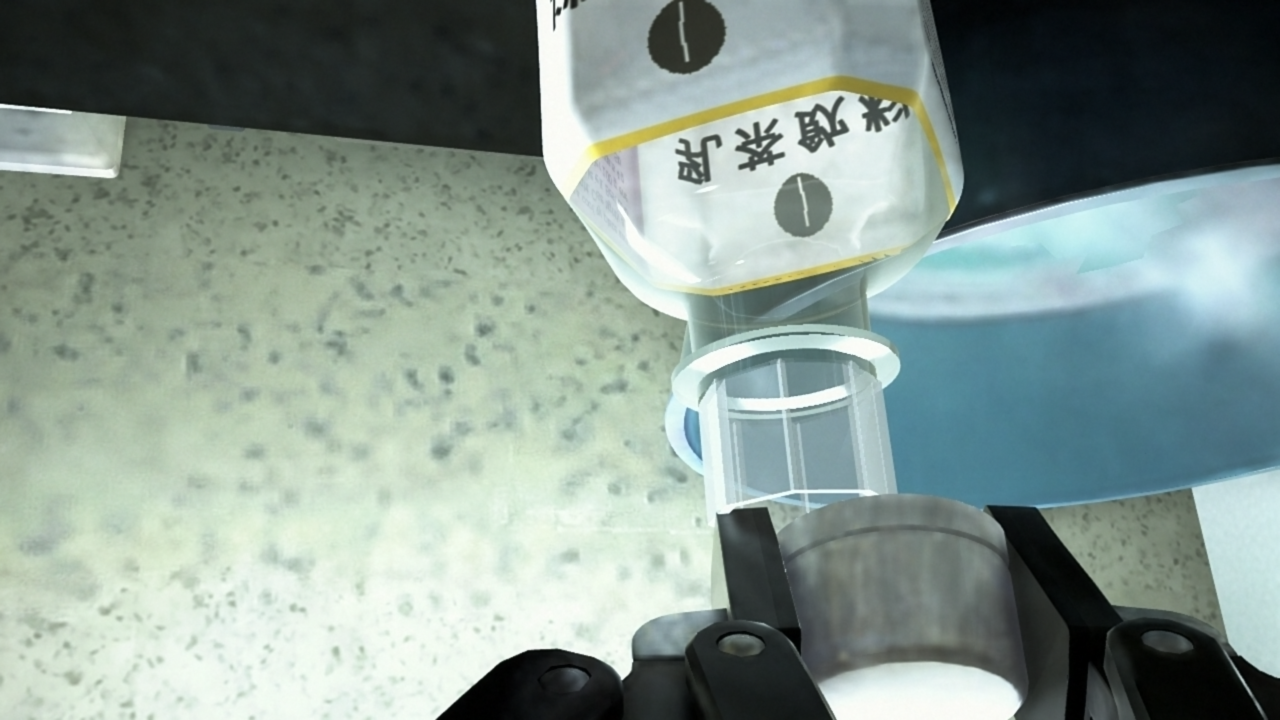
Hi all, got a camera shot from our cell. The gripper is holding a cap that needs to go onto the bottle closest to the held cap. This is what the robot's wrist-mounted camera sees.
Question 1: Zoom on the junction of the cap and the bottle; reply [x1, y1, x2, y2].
[550, 80, 1190, 720]
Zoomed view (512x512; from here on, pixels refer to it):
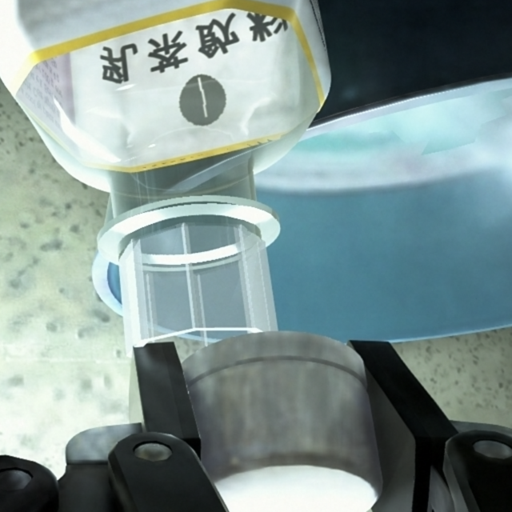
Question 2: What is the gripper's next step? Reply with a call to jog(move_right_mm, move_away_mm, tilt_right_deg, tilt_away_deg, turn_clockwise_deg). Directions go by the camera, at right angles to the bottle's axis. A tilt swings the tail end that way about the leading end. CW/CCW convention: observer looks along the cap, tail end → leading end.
jog(-10.4, 2.5, 1, 13, 0)
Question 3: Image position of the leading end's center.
[266, 375]
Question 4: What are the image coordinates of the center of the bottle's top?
[202, 348]
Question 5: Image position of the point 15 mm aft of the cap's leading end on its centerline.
[277, 460]
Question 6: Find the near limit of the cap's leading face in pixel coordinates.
[264, 329]
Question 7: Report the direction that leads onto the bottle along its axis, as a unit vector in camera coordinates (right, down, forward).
[-0.06, -0.92, 0.38]
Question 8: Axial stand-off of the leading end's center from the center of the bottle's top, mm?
6.4 mm
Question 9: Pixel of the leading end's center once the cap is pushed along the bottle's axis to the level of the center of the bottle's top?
[261, 338]
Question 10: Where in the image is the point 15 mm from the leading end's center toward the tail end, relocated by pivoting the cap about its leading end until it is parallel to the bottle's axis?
[279, 465]
